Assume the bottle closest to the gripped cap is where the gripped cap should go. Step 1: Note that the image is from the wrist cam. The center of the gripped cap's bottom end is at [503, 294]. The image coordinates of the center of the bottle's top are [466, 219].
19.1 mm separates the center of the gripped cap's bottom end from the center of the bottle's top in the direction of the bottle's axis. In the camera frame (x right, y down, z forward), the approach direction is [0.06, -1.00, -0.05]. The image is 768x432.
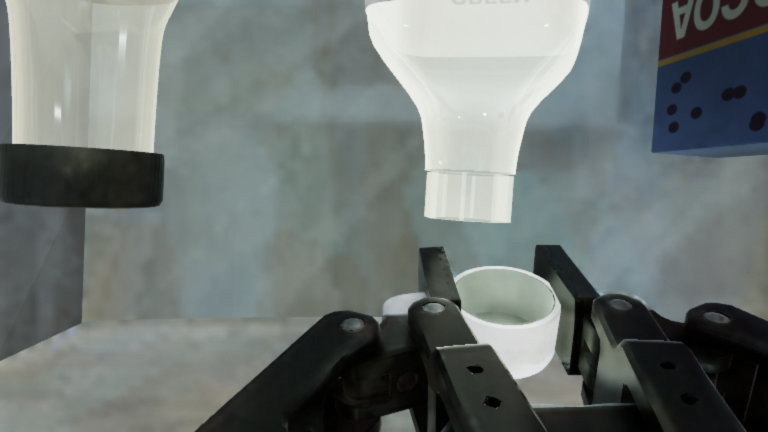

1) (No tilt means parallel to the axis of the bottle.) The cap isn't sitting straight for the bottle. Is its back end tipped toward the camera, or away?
Away

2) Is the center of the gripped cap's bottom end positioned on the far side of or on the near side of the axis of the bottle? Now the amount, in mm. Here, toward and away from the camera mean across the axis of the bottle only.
Hard to tell from this view: probably between 25.0 mm to the near side and 4.0 mm to the near side. A closer look or another angle would help.
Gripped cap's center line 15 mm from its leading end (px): [499, 339]
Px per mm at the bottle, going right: 3.5
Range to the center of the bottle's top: 16.4 cm
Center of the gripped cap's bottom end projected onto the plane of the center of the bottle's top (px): [508, 224]
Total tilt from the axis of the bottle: 23°
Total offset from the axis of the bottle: 16.2 mm
